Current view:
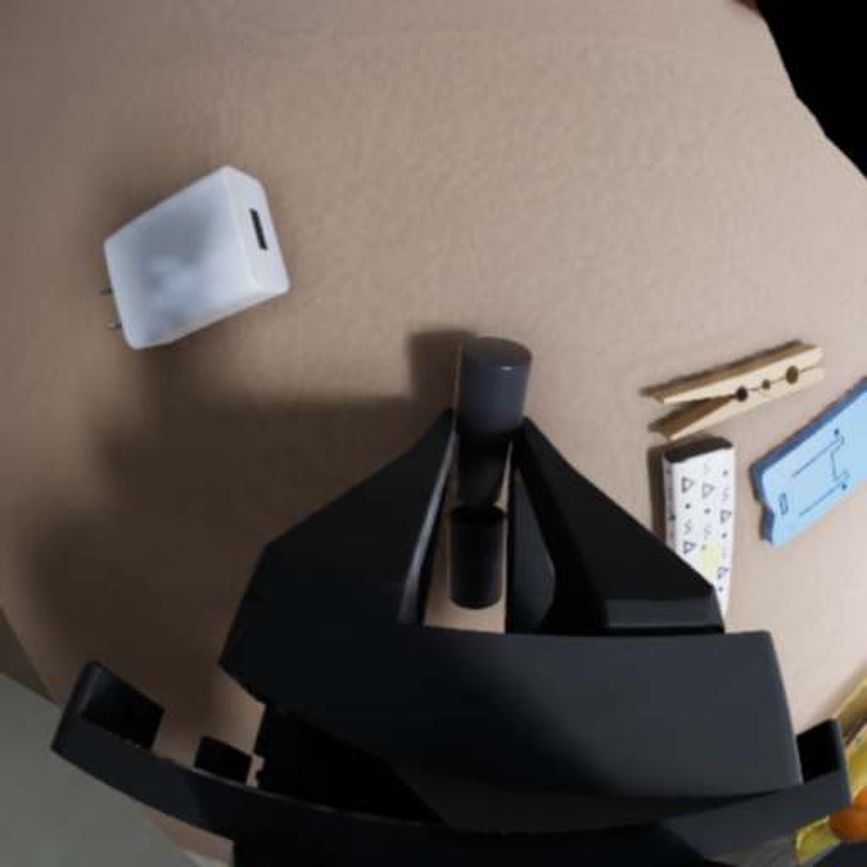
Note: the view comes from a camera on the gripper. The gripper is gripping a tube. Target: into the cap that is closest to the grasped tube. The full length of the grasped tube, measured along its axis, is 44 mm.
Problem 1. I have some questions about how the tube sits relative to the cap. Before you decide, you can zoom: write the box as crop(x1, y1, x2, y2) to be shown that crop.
crop(340, 300, 610, 570)
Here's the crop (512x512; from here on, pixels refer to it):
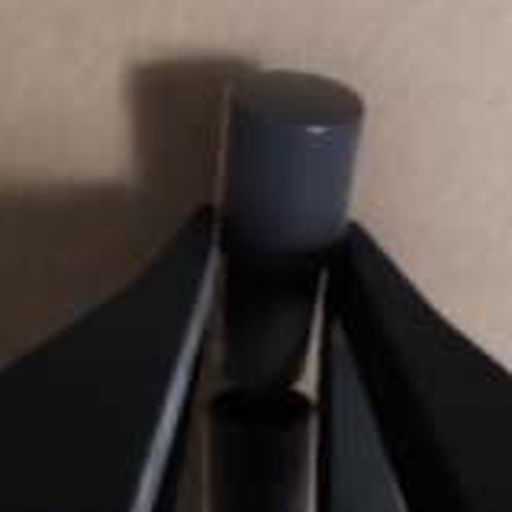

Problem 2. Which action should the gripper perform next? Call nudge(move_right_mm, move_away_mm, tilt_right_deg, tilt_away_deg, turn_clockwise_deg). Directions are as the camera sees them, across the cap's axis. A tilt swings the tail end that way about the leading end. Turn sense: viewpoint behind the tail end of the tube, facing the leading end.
nudge(-0.2, 0.1, -6, 17, 0)

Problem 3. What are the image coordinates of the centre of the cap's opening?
[259, 405]

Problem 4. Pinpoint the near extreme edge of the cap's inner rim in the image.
[258, 429]

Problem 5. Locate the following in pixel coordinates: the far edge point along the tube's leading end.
[262, 334]

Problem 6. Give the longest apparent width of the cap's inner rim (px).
100 px

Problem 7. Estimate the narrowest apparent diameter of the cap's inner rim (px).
44 px

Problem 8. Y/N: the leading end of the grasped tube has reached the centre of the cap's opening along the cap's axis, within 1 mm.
No

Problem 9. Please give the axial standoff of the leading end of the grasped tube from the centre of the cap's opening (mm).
7.3 mm

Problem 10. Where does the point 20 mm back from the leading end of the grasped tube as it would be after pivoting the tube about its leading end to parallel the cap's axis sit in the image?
[261, 235]

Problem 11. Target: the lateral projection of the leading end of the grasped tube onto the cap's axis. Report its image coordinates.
[259, 362]

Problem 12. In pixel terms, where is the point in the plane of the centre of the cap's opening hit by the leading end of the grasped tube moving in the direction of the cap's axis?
[260, 405]

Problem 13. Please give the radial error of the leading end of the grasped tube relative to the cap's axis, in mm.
0.2 mm
